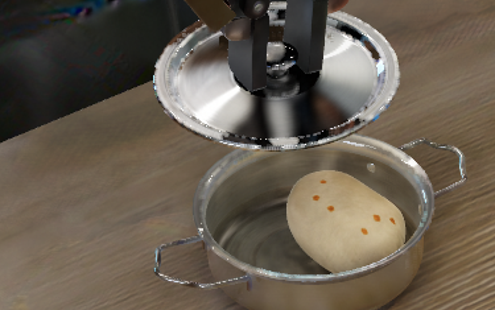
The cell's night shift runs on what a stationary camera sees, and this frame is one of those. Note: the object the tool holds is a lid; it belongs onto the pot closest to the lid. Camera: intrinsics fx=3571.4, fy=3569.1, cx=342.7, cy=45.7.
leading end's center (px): (276, 80)
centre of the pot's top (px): (313, 202)
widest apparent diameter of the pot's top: 244 px
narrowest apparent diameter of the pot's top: 148 px
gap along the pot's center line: 54.8 mm
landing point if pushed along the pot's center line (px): (281, 188)
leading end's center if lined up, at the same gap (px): (309, 93)
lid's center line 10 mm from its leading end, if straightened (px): (275, 59)

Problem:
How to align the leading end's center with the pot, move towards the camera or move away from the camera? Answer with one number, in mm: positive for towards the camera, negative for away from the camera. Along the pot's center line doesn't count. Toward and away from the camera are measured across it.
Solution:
9.8

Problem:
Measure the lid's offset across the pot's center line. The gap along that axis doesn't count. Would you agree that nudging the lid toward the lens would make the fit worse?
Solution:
No
